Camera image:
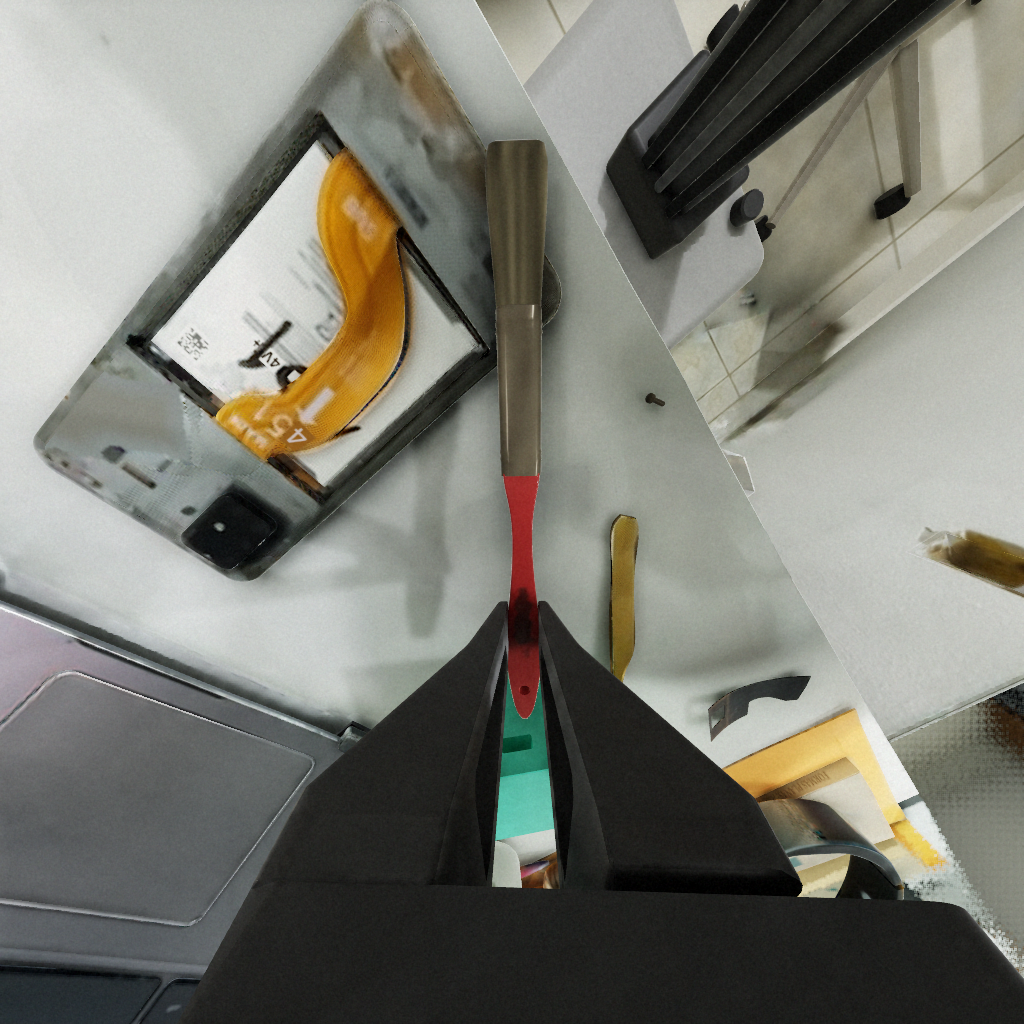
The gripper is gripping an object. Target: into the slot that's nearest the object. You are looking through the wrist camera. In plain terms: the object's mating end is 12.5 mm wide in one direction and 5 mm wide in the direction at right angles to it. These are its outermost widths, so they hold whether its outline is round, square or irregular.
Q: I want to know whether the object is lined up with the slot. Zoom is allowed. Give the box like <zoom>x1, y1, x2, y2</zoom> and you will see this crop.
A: <zoom>400, 610, 600, 810</zoom>
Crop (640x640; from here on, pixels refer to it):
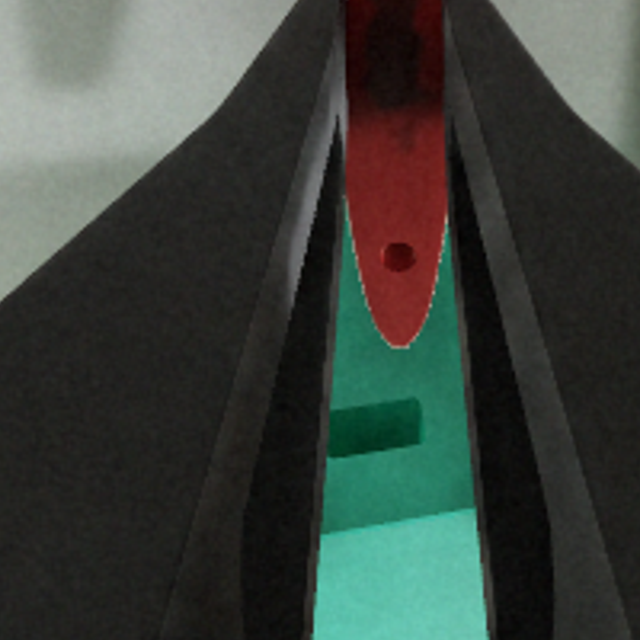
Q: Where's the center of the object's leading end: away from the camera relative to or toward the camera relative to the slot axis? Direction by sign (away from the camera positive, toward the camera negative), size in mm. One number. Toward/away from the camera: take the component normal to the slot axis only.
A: 1.7
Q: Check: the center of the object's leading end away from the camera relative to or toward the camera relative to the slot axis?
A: away
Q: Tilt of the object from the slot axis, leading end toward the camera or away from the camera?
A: toward
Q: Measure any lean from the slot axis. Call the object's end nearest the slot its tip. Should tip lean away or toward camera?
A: away
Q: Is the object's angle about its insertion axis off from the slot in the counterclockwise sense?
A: No.
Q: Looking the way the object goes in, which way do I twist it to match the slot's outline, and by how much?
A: Counterclockwise, 8°
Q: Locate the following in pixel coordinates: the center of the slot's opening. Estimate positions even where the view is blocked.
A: (373, 427)
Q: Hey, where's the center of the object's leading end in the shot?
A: (399, 332)
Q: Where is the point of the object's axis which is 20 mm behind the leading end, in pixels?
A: (396, 202)
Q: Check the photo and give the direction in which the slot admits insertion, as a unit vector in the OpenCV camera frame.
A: [0.03, 0.91, 0.41]
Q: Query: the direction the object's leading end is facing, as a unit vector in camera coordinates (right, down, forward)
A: [0.03, 0.96, 0.28]
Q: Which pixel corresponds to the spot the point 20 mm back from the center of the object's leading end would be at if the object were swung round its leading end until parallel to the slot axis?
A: (397, 222)
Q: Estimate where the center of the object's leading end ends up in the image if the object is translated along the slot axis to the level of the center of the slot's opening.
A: (400, 412)
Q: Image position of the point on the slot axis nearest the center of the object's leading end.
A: (370, 347)
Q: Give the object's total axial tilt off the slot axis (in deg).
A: 8
